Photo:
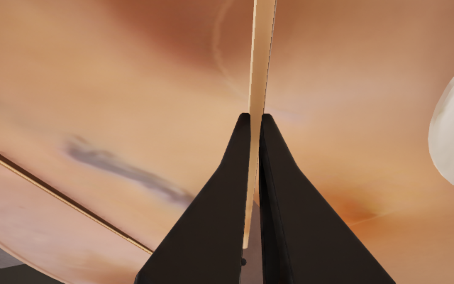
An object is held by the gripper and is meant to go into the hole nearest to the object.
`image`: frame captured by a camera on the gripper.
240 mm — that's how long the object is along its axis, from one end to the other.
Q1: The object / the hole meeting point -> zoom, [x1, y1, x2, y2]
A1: [180, 184, 280, 284]
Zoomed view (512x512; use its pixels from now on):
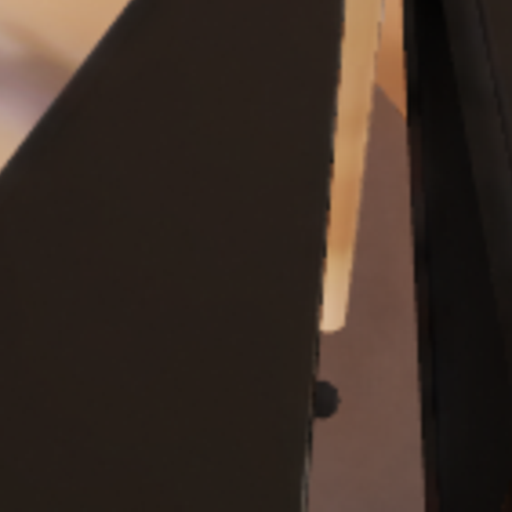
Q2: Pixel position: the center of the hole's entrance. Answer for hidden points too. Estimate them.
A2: (319, 399)
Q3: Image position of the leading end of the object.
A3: (329, 315)
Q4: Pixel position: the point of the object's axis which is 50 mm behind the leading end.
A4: (345, 130)
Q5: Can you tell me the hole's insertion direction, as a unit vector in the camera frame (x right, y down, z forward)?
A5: [-0.01, 0.61, 0.79]
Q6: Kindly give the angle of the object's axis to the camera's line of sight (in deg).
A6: 20°
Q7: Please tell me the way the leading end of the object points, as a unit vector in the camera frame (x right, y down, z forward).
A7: [0.01, 0.56, 0.83]
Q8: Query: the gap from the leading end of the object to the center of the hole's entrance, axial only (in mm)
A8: 25.0 mm
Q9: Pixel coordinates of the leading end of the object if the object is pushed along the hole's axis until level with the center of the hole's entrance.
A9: (320, 396)
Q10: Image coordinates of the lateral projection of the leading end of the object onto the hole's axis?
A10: (329, 318)
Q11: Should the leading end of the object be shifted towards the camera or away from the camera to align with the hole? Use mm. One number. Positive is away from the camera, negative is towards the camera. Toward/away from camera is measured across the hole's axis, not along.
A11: -0.4
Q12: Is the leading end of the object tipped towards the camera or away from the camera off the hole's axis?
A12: Away
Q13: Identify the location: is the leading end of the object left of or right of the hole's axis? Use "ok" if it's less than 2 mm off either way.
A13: ok
